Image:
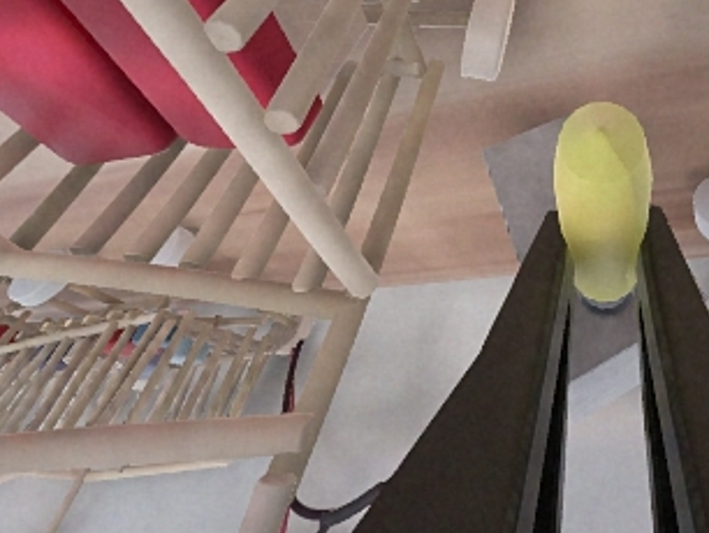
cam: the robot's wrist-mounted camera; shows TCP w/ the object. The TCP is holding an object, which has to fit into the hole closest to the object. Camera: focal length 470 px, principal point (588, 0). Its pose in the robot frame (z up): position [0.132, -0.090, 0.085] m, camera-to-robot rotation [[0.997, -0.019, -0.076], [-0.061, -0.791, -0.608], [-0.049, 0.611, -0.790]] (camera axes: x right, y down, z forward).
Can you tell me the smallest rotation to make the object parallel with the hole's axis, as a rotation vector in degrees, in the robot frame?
[-11, 0, 1]
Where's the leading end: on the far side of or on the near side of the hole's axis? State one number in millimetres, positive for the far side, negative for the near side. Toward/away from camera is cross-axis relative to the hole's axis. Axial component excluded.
-6
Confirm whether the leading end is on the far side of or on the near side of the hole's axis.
near side
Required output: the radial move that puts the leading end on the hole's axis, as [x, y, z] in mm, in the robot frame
[-0.7, 0.0, -6.2]
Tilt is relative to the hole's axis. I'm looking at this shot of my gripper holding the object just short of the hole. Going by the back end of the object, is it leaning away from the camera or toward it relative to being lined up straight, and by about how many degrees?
Toward the camera, 11°
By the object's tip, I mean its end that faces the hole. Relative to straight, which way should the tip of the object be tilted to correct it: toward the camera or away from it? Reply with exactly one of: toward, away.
toward
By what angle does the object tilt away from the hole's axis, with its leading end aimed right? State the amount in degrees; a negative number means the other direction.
0
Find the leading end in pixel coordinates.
(605, 278)
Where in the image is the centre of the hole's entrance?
(605, 282)
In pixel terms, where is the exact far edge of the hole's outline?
(602, 250)
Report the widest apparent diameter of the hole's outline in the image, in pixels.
66
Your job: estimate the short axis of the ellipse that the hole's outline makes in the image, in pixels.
60
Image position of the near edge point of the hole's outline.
(608, 316)
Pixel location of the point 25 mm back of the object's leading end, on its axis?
(602, 255)
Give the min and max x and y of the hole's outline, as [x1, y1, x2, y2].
[575, 251, 636, 316]
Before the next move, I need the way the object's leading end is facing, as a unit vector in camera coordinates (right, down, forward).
[0.04, 0.66, 0.75]
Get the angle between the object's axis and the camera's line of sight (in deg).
10
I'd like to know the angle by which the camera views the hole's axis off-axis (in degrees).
21
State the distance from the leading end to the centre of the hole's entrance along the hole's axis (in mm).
18
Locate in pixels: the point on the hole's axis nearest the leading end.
(602, 254)
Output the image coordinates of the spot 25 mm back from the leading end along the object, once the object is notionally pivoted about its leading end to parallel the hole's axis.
(600, 232)
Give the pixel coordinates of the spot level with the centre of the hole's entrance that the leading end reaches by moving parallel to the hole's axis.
(607, 305)
